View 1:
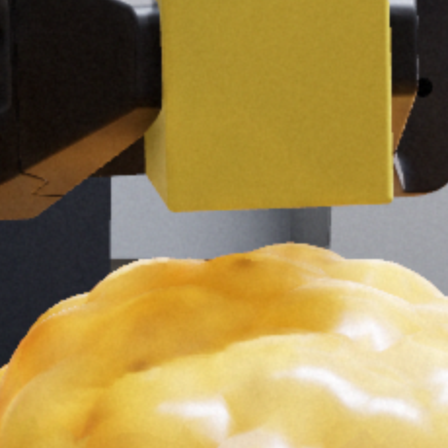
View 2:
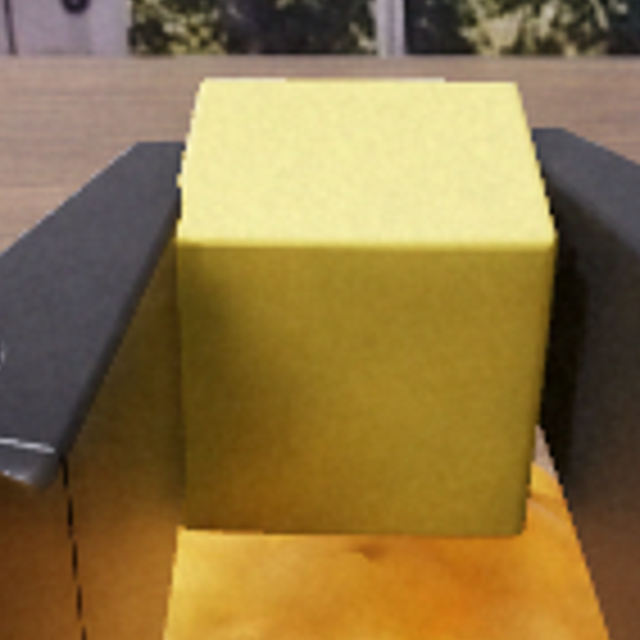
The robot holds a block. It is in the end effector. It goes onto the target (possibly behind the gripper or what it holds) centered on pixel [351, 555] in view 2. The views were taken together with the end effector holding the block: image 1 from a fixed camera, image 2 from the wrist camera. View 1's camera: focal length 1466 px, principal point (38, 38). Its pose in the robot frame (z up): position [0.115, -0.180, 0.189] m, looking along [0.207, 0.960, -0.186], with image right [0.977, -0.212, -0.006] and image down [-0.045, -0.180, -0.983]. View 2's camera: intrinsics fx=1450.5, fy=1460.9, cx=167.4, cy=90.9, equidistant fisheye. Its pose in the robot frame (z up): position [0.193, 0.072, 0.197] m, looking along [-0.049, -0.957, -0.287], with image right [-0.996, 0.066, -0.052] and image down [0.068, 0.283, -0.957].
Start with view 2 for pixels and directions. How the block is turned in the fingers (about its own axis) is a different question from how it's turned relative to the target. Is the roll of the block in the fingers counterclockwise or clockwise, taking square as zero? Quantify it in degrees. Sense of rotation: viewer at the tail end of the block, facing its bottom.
clockwise, 5.5°
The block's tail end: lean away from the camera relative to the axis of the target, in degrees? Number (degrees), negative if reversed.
-7.1
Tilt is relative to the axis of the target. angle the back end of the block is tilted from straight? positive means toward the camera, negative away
+7.1°
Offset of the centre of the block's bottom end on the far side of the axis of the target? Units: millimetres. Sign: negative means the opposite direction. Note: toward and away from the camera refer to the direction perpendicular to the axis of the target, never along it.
+2.8
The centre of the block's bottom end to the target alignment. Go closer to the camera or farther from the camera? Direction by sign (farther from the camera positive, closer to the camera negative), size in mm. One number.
-2.8
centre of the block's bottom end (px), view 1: (261, 190)
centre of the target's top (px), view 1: (256, 259)
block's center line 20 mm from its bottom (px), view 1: (257, 18)
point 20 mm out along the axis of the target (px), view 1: (260, 96)
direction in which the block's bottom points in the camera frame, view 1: [0.03, 1.00, 0.06]
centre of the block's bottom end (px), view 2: (353, 435)
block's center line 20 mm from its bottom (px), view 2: (359, 208)
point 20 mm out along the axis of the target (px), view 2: (351, 329)
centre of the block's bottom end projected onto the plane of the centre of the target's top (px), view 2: (352, 535)
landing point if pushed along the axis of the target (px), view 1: (259, 267)
